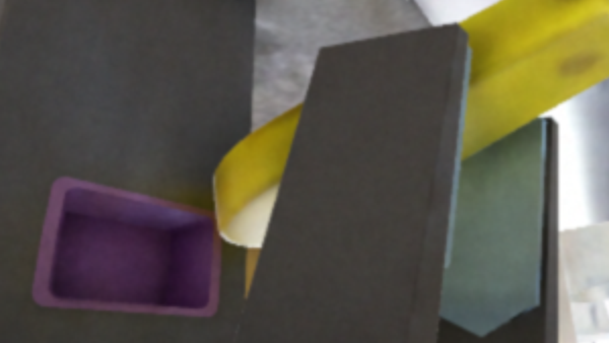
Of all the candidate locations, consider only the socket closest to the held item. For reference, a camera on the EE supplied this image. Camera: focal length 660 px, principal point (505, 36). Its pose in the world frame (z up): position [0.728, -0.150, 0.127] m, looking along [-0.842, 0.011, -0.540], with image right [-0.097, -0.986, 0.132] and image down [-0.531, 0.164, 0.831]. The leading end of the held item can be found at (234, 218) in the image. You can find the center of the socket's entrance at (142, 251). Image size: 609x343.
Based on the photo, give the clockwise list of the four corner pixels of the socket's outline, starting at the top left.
(65, 184), (214, 217), (209, 309), (45, 297)
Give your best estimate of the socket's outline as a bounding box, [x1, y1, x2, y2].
[45, 184, 214, 309]
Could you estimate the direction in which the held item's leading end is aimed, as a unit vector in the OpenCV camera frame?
[-0.86, 0.48, 0.16]
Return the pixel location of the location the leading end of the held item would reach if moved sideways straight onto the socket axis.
(148, 249)
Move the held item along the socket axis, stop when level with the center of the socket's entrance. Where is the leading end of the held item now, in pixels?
(229, 220)
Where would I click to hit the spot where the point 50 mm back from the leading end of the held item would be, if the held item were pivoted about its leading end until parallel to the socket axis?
(431, 155)
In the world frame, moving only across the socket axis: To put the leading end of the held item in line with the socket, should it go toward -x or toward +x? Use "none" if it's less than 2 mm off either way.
+x
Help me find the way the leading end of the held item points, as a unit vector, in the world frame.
[-0.31, 0.93, 0.20]
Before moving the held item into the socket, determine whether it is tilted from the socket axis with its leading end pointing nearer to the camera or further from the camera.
nearer
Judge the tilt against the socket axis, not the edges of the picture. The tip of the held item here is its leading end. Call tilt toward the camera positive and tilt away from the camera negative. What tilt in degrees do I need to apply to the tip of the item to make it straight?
-6°
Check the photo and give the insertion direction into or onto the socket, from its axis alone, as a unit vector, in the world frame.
[-0.33, 0.94, 0.00]
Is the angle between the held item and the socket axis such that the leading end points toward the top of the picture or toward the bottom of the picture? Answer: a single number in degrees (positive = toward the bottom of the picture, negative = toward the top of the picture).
10
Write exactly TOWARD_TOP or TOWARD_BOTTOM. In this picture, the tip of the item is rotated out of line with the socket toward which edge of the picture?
TOWARD_BOTTOM
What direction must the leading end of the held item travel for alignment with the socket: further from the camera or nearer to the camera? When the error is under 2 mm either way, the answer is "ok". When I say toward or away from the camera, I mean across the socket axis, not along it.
nearer
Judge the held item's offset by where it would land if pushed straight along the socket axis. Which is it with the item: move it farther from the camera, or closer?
Move it closer to the camera, 23 mm.
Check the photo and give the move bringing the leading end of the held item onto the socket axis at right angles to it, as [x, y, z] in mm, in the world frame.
[19.2, 6.7, 10.6]
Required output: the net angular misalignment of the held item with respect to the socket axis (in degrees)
12°
